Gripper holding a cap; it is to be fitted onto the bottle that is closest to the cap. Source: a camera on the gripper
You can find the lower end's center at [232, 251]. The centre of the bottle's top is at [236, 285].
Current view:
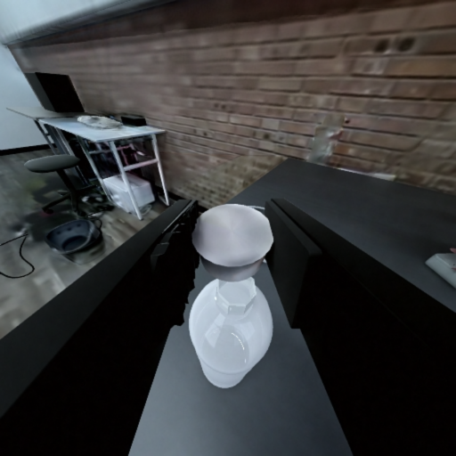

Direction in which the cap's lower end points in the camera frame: [0.01, 0.67, 0.74]
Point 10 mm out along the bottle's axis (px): [237, 277]
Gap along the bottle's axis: 32.7 mm
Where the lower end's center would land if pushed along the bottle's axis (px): [228, 285]
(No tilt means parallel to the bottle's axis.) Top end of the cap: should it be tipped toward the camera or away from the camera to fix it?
away
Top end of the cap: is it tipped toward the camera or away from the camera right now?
toward
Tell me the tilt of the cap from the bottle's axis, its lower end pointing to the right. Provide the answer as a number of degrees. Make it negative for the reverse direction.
2.4
